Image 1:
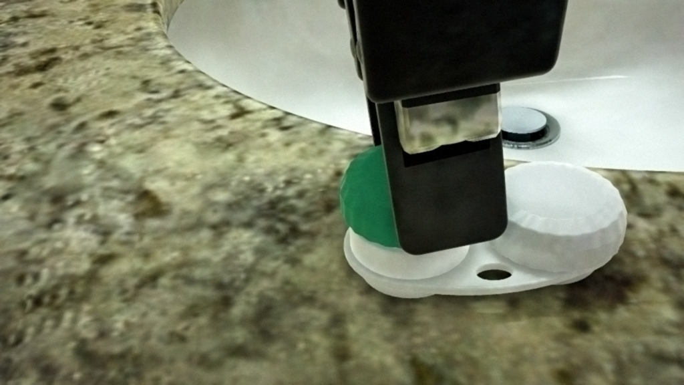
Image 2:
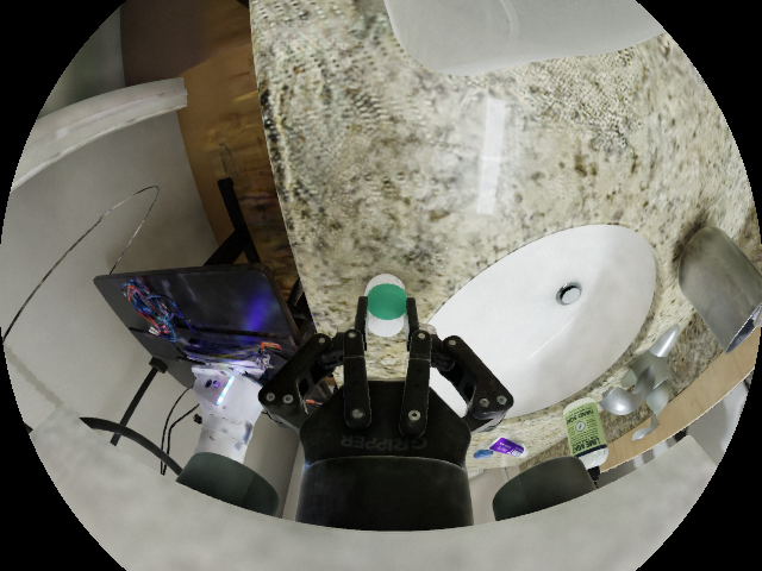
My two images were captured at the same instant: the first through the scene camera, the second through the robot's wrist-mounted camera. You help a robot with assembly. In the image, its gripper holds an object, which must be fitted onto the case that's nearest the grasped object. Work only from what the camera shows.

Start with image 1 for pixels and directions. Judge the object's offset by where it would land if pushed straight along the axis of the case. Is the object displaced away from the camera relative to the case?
Yes

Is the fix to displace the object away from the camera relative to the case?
No
